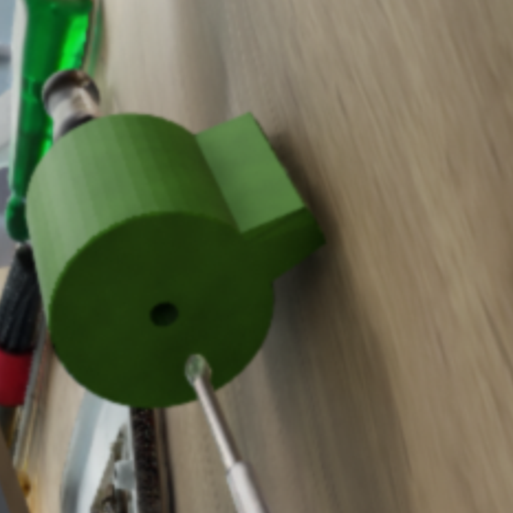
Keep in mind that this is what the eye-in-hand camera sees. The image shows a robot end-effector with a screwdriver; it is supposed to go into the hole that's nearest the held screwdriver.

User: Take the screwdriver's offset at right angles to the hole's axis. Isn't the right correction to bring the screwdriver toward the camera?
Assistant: Yes

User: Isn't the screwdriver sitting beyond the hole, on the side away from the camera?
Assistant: Yes

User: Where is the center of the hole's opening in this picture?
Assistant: (164, 314)

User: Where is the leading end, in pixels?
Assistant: (194, 361)

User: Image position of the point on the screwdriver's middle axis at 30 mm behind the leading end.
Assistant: (234, 463)

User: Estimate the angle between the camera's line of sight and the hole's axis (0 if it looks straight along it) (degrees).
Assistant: 32°

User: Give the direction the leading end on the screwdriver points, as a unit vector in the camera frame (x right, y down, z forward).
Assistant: [-0.29, -0.48, 0.83]

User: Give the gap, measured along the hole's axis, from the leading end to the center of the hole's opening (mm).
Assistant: 12 mm

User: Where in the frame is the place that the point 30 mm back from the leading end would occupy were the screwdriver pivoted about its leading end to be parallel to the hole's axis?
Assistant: (231, 462)

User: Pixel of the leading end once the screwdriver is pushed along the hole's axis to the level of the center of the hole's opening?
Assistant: (182, 327)

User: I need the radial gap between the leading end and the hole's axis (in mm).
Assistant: 4 mm
